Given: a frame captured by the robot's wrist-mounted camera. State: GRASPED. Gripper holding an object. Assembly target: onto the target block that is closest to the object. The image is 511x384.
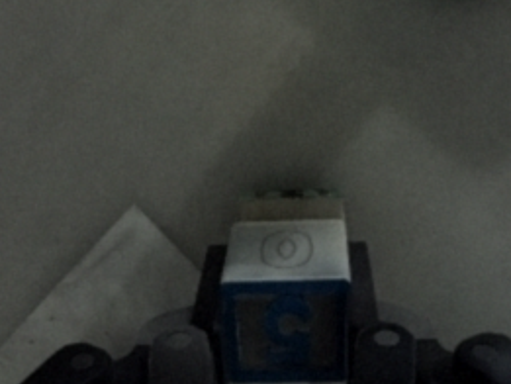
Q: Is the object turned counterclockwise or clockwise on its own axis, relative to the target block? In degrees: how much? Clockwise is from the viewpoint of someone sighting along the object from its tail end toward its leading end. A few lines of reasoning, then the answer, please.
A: Across its leading end, its midline runs from (235, 270) to (344, 268)
Matched to the target block, that would run from (235, 271) to (344, 268)
So it's rolled about 1° clockwise
Final answer: 1° clockwise
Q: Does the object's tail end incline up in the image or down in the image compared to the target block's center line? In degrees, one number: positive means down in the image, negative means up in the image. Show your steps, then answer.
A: Leading end at (290, 269)
20 mm back along its center line: (288, 313)
If it were straight, that would be at (288, 284)
The difference has a component of 29.4 px down in the image
At about 4.05 px/mm, that's 29.4 / 4.05 = 7.3 mm
Its tail end leans asin(7.3 / 20) = 21° that way, so its leading end points up in the image
Final answer: 21
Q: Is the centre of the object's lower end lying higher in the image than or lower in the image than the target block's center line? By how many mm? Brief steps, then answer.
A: Leading end at (290, 269), target block at (292, 252)
Gap along the axis ≈ 8.0 mm
Pushed straight on, it lands at (290, 264)
Its miss has a component of 11.9 px down in the image
Scale that way ≈ 3.55 px/mm
Offset = 11.9 / 3.55 = 3.4 mm
Final answer: 3.4 mm lower
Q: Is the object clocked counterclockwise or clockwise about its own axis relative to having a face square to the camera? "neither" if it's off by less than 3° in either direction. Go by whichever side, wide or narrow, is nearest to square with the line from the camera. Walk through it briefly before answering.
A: Across its leading end, its midline runs from (235, 270) to (344, 268)
Square to the camera, that would run from (235, 267) to (344, 271)
So it's rolled about 4° counterclockwise
Final answer: counterclockwise
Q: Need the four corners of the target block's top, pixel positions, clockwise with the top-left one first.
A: (236, 200), (343, 196), (346, 303), (242, 307)
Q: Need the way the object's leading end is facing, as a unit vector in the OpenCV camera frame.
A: [0.08, -0.53, 0.85]
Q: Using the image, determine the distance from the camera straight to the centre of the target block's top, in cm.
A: 19.6 cm
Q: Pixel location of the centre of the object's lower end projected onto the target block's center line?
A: (292, 257)
